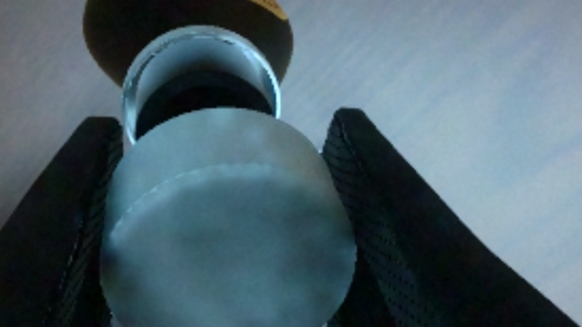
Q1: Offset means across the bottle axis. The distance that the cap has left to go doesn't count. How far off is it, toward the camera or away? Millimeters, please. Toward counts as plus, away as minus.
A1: +2 mm
